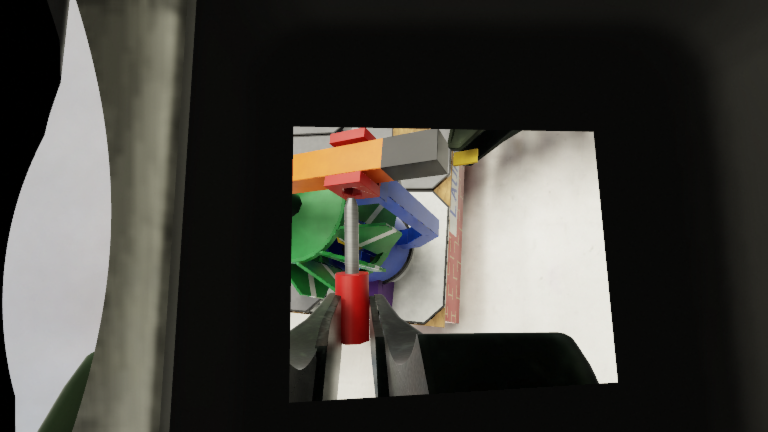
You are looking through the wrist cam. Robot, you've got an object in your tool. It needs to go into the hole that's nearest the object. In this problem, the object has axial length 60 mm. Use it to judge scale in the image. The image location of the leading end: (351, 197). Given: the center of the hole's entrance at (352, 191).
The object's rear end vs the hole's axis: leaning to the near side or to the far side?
far side

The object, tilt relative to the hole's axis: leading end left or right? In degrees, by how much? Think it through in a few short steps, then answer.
Leading end at (351, 197)
50 mm back along its center line: (352, 315)
If it were straight, that would be at (338, 319)
The difference has a component of 14.3 px right
At about 2.47 px/mm, that's 14.3 / 2.47 = 5.8 mm
Its rear end leans asin(5.8 / 50) = 7° that way, so its leading end points left
Final answer: left, 7 deg

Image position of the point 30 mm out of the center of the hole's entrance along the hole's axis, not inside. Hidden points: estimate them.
(344, 259)

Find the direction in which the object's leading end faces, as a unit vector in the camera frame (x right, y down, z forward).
[-0.01, -1.00, 0.03]

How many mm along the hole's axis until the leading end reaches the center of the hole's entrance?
3.9 mm

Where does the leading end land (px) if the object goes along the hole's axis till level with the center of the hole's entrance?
(352, 189)
